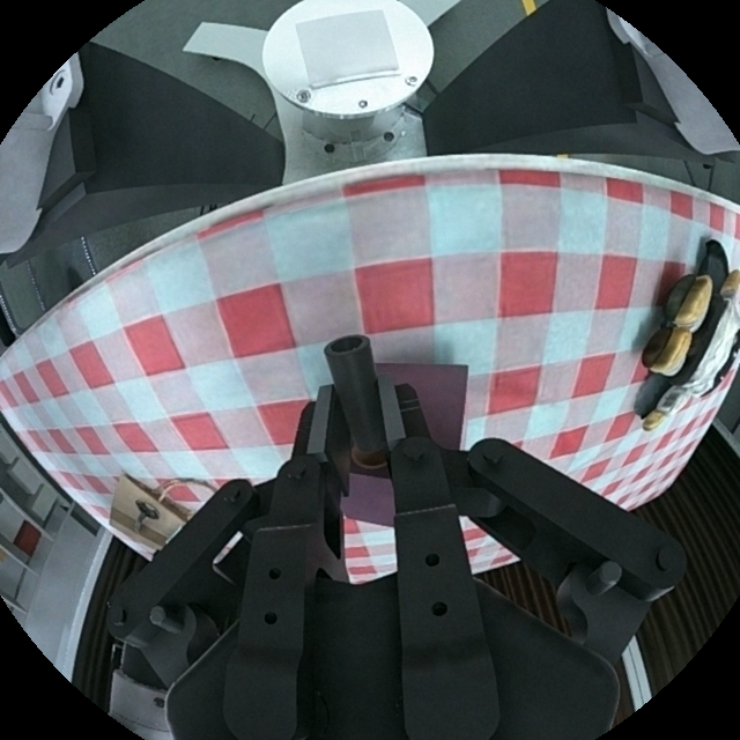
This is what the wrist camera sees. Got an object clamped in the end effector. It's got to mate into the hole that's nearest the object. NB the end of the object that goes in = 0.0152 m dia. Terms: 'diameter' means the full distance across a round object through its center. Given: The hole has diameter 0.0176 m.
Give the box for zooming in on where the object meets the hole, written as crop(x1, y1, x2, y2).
crop(260, 290, 460, 490)
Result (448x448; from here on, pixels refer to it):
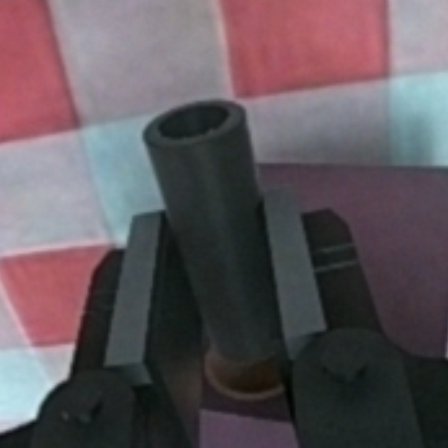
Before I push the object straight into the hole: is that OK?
No. Tilt the object's tail end 5° to the near side, pivoting on its leading end. Then slide it straight in.
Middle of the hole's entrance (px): (256, 357)
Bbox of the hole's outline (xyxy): [211, 323, 302, 393]
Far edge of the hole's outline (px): (247, 325)
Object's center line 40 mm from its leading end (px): (200, 148)
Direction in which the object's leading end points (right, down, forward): [0.19, 0.86, 0.48]
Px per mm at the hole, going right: 5.3
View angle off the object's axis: 48°
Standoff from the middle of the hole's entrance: 5.4 mm
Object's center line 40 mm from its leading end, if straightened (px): (199, 159)
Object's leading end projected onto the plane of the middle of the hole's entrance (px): (255, 357)
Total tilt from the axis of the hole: 5°
